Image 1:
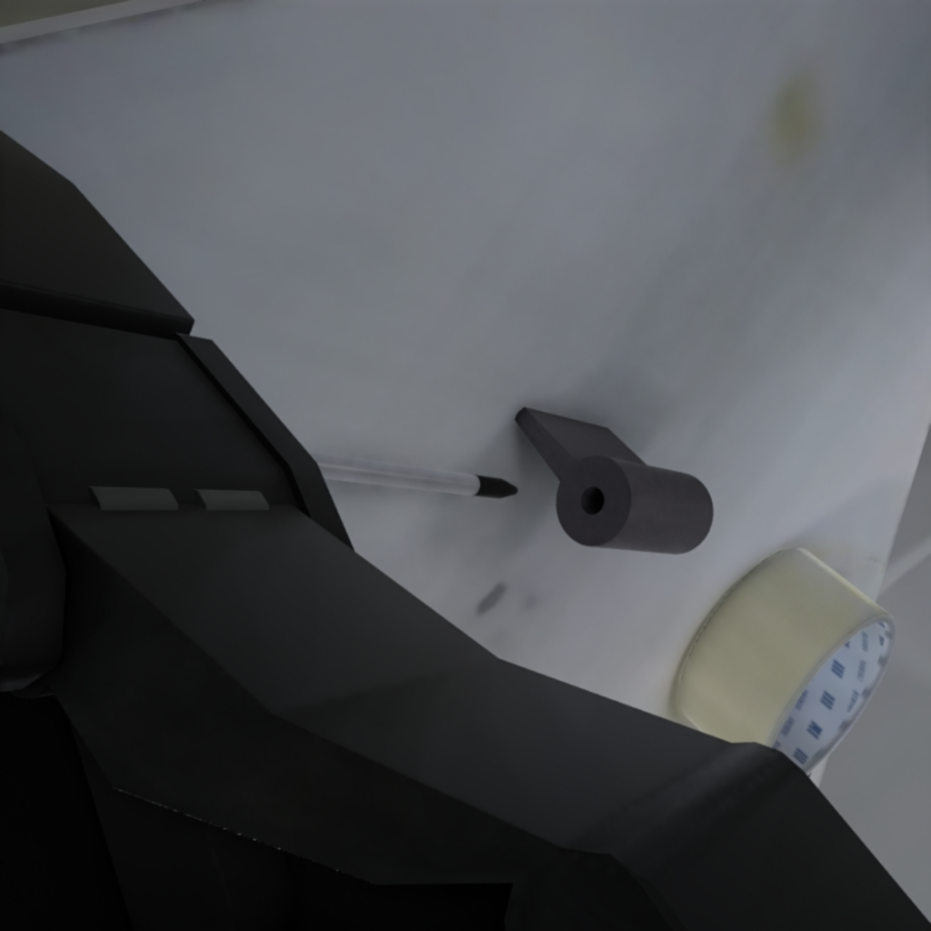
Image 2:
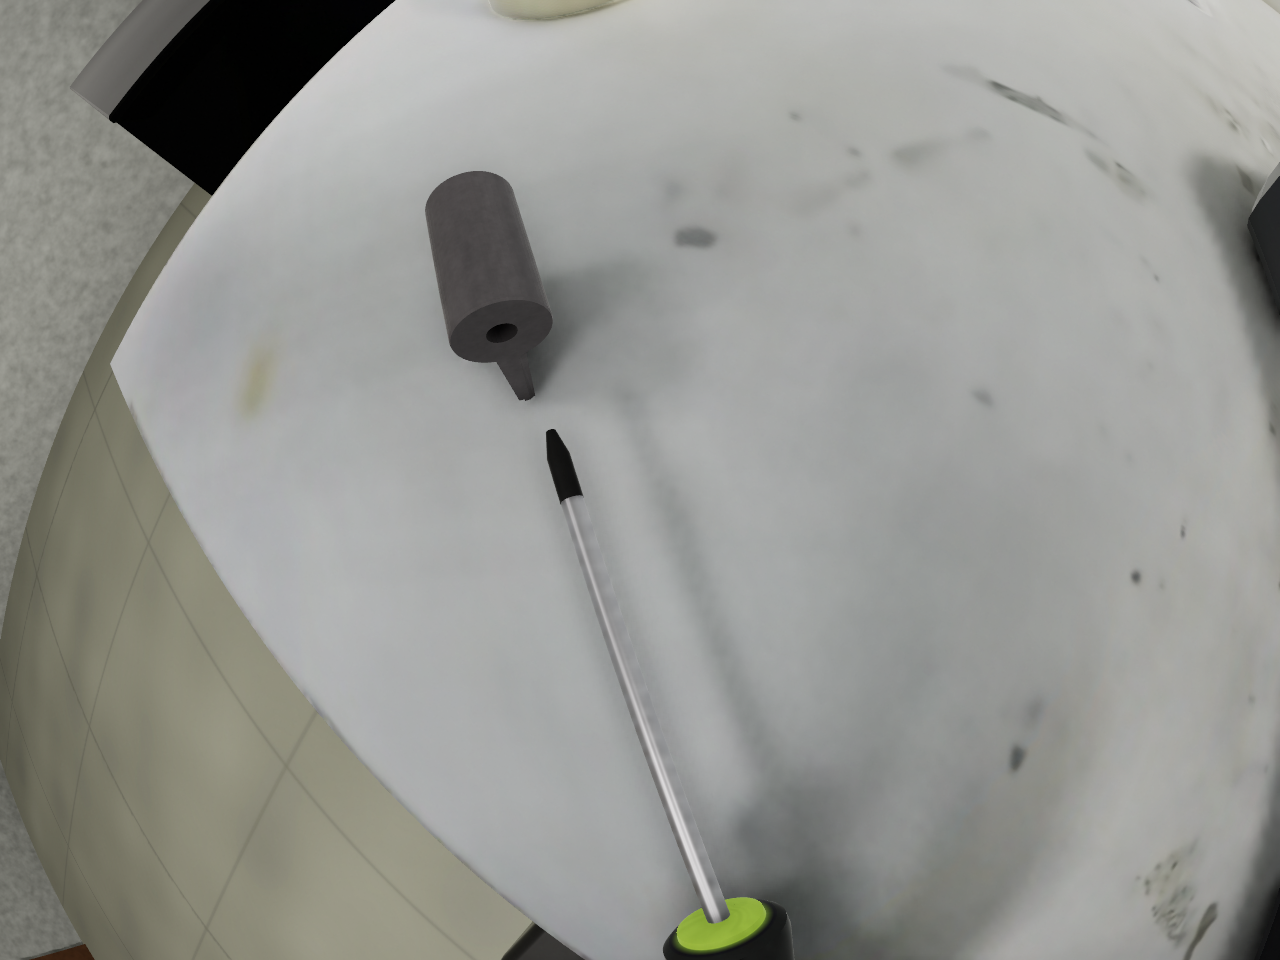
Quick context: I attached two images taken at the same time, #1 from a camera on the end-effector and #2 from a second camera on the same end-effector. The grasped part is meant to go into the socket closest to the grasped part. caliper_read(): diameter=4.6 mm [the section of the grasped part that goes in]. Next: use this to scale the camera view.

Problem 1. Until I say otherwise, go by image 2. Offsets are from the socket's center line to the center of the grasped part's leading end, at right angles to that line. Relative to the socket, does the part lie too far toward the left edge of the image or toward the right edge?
It lies too far toward the right edge.
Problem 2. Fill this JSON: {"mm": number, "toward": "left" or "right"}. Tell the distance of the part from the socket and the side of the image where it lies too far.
{"mm": 4, "toward": "right"}
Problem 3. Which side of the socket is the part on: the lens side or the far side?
the far side
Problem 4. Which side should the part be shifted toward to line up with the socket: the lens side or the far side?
the lens side
